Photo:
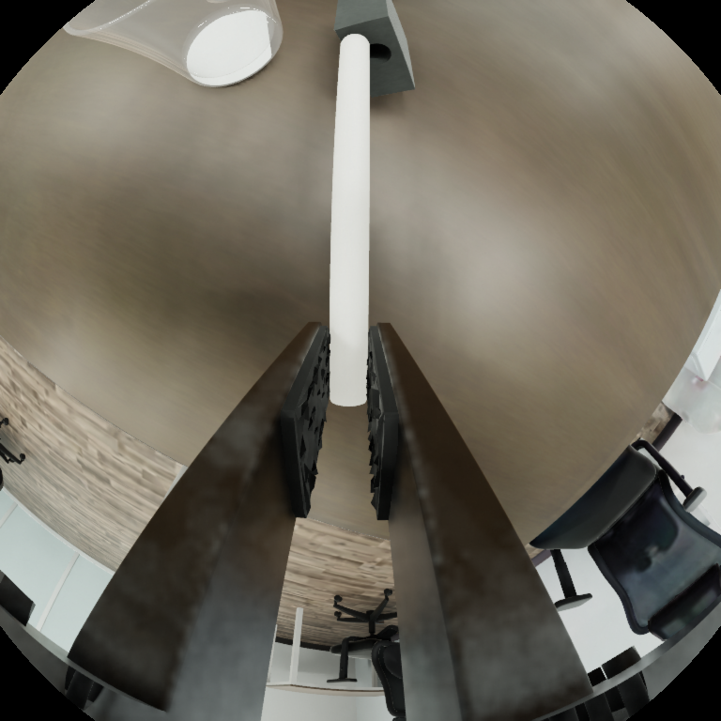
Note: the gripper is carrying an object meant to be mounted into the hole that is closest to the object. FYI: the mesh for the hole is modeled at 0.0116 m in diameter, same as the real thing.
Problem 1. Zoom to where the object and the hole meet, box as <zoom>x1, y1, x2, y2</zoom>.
<zoom>310, 0, 430, 120</zoom>
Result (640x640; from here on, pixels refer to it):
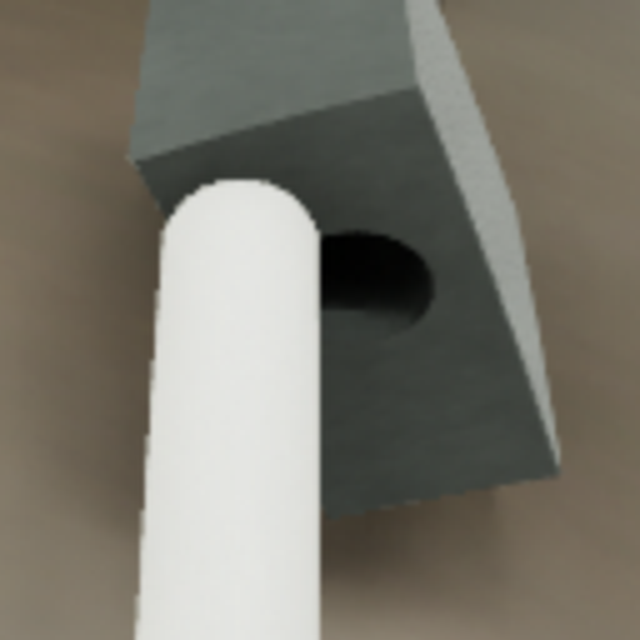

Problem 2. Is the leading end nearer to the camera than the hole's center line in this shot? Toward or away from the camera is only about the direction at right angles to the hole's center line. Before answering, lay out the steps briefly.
Leading end at (241, 217), hole at (356, 288)
Gap along the axis ≈ 1.5 mm
Pushed straight in, it lands at (241, 208)
Its miss has a component of 81.0 px nearer to the camera
Scale that way ≈ 9.82 px/mm
Offset = 81.0 / 9.82 = 8.2 mm
So: yes

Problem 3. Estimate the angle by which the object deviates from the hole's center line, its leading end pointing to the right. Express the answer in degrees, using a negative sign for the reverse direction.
+1

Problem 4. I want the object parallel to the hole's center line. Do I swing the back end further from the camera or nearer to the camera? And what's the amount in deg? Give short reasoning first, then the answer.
If it were straight, the object would be seen about 30° from end-on
It's seen about 40° from end-on
Its back end leans 40 - 30 = 10° further from the camera, so its leading end points nearer to the camera
So: 10 degrees nearer
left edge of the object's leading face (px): (172, 219)
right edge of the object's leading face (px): (310, 216)
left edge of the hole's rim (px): (278, 288)
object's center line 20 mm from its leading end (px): (235, 387)
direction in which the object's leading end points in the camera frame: [0.01, -0.99, -0.17]
